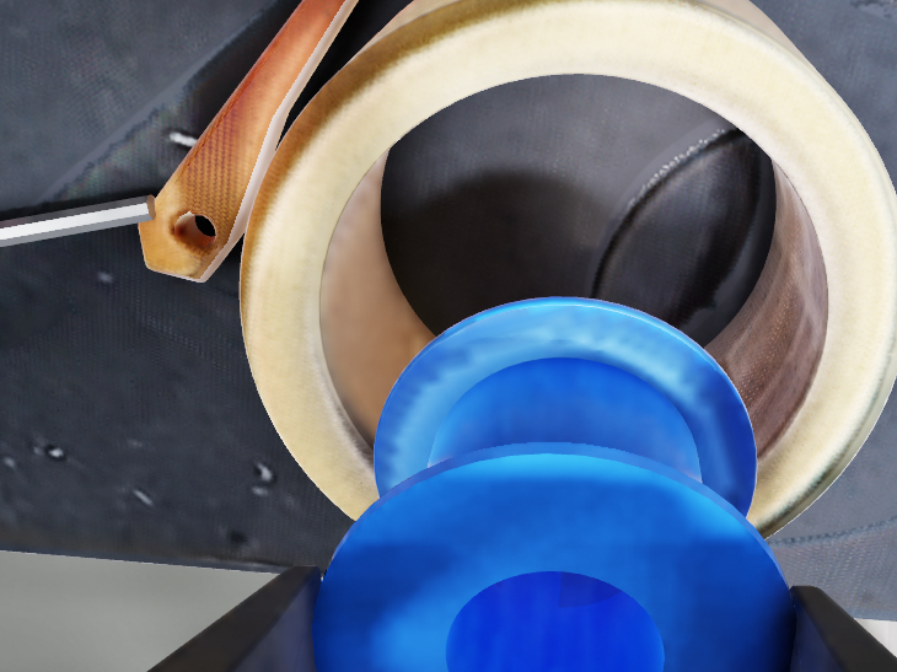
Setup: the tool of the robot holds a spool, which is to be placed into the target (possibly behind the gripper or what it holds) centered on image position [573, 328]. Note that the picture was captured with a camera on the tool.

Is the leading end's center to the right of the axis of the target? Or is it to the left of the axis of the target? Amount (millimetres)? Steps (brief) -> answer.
Leading end at [565, 466], target at [573, 328]
Gap along the axis ≈ 29.0 mm
Pushed straight in, it lands at [569, 363]
Its miss has a component of 2.6 px to the left
Scale that way ≈ 6.38 px/mm
Offset = 2.6 / 6.38 = 0.4 mm
Answer: Left, 0.4 mm
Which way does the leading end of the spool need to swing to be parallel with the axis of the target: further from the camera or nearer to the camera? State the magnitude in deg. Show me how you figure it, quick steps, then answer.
Leading end at [565, 466]
30 mm back along its center line: [557, 629]
If it were straight, that would be at [558, 624]
The difference has a component of 5.9 px further from the camera
At about 7.41 px/mm, that's 5.9 / 7.41 = 0.8 mm
Its tail end leans asin(0.8 / 30) = 2° that way, so its leading end points nearer to the camera
Answer: Further, 2°
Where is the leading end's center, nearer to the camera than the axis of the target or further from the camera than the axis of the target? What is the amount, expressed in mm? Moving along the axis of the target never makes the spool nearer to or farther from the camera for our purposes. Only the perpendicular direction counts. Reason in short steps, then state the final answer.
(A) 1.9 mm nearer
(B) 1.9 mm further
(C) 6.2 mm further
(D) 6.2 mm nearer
Leading end at [565, 466], target at [573, 328]
Gap along the axis ≈ 29.0 mm
Pushed straight in, it lands at [569, 363]
Its miss has a component of 35.1 px further from the camera
Scale that way ≈ 5.7 px/mm
Offset = 35.1 / 5.7 = 6.2 mm
Answer: C
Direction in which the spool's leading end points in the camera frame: [0.03, -0.41, 0.91]
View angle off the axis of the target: 26°
